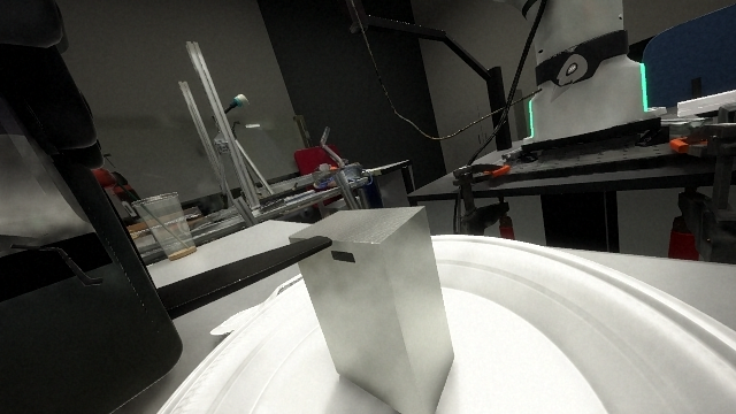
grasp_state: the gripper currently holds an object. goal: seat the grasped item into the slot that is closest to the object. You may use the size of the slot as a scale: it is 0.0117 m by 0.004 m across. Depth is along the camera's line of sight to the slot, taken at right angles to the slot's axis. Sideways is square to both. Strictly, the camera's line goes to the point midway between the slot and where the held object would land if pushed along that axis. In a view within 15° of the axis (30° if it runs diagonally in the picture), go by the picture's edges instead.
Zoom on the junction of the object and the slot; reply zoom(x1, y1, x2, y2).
zoom(240, 180, 380, 320)
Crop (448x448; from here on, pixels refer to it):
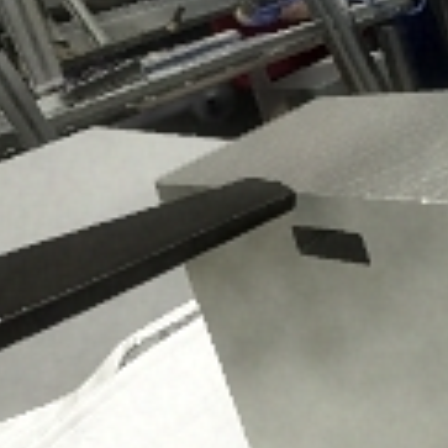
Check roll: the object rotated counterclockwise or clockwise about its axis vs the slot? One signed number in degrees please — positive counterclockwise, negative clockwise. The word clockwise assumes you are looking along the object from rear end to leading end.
-10
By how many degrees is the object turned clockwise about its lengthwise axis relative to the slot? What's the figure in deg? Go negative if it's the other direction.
10
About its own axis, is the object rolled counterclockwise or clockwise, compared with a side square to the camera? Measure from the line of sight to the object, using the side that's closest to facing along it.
clockwise
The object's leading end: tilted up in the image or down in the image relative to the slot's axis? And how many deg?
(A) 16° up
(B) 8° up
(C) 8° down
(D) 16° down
C
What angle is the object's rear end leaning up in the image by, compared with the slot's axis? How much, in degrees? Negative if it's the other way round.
8
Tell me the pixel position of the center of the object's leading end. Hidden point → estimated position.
[280, 188]
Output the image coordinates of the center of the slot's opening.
[328, 244]
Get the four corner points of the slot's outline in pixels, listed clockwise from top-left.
[289, 224], [361, 232], [371, 265], [299, 254]
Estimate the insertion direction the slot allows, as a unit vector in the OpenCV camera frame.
[0.59, -0.33, 0.74]
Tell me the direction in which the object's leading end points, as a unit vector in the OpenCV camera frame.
[0.62, -0.19, 0.76]
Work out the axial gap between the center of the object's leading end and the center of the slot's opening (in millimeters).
2 mm
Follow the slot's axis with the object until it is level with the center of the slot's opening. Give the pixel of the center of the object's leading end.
[295, 179]
